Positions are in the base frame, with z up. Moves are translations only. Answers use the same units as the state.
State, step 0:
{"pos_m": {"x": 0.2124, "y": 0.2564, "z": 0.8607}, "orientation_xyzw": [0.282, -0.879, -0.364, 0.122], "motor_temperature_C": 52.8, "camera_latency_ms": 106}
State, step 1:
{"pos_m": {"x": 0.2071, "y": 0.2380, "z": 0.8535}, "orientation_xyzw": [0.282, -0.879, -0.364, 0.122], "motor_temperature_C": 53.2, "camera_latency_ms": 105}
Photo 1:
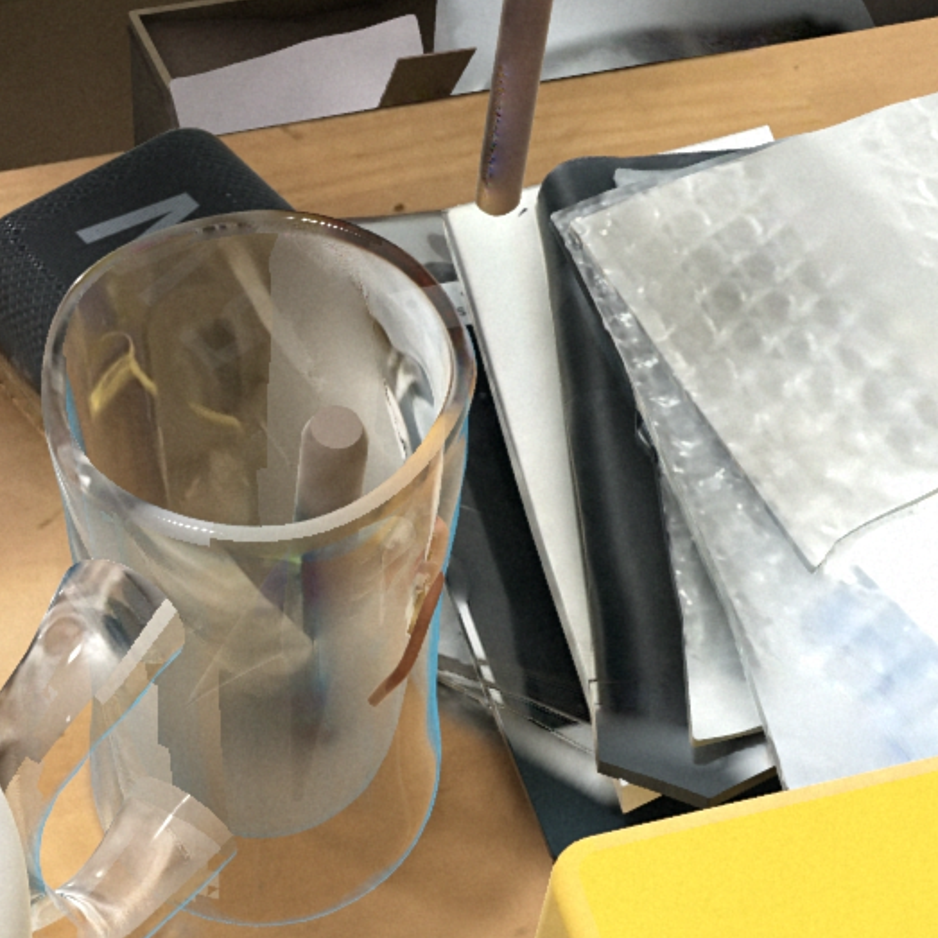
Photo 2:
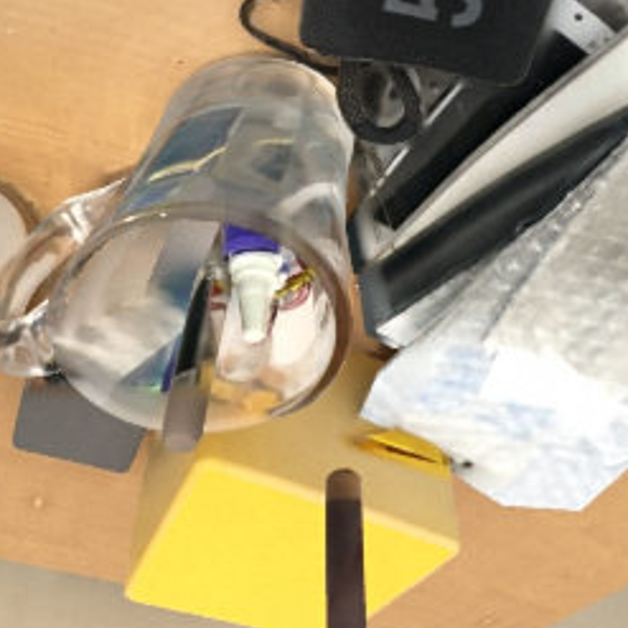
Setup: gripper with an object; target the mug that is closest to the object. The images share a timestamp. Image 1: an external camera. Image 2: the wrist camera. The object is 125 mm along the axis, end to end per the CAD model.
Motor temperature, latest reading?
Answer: 53.2 C
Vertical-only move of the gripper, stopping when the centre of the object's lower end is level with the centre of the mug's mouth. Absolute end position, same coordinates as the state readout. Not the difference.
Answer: {"x": 0.2071, "y": 0.2380, "z": 0.8242}
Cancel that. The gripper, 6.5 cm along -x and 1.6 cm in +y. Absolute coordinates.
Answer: {"x": 0.1421, "y": 0.2540, "z": 0.8535}
